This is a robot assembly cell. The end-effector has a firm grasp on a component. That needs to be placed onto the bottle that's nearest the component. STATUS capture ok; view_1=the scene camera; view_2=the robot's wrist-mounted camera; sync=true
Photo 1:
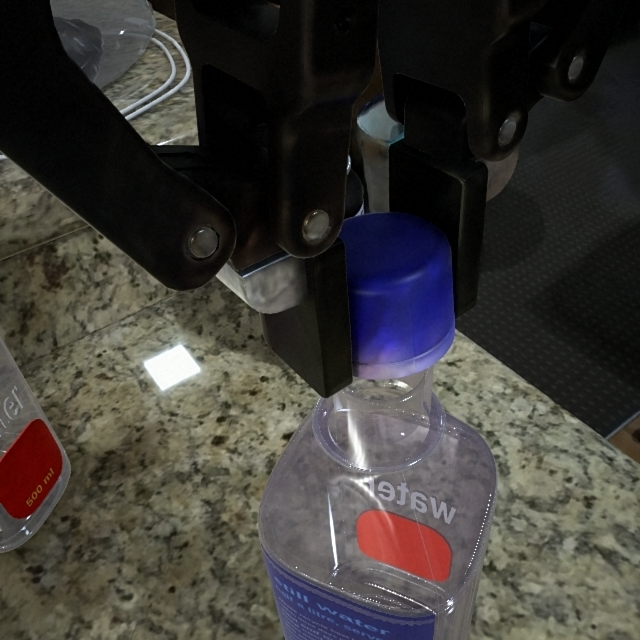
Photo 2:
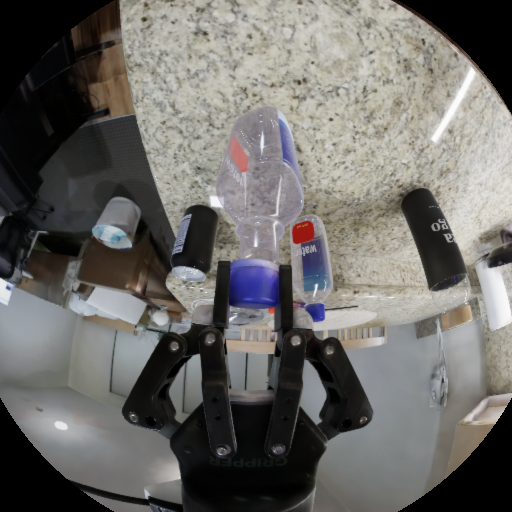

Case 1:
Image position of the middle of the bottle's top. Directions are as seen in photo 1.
[377, 363]

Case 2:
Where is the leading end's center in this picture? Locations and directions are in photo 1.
[384, 332]

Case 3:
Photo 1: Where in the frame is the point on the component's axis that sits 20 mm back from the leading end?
[376, 257]

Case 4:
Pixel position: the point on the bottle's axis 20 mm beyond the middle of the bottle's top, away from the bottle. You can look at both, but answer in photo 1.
[376, 296]

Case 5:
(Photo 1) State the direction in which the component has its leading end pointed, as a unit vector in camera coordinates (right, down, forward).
[0.15, 0.78, 0.61]

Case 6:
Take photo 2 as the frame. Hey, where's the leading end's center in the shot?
[253, 267]

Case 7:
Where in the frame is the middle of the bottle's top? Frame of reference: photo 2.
[258, 257]

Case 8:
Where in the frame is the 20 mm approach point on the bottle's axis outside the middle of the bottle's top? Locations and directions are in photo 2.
[257, 287]

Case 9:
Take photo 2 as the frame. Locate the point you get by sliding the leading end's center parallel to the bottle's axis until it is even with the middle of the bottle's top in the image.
[254, 257]

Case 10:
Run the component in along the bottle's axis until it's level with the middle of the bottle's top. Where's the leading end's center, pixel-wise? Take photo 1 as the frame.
[384, 355]

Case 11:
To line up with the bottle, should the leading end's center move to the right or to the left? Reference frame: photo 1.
left

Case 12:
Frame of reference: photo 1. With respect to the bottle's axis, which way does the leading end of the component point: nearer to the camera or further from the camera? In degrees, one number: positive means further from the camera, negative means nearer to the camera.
-4.0

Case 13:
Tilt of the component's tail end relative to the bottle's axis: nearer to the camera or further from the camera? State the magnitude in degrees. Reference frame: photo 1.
further, 4.0 degrees

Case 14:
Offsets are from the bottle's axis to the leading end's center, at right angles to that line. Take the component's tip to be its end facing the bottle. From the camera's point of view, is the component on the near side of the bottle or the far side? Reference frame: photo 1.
The far side.

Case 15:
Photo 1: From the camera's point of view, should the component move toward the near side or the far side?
Toward the near side.

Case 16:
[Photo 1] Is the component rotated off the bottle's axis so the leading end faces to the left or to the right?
right

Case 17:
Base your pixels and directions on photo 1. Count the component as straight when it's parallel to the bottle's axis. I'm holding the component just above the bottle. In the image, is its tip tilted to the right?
Yes
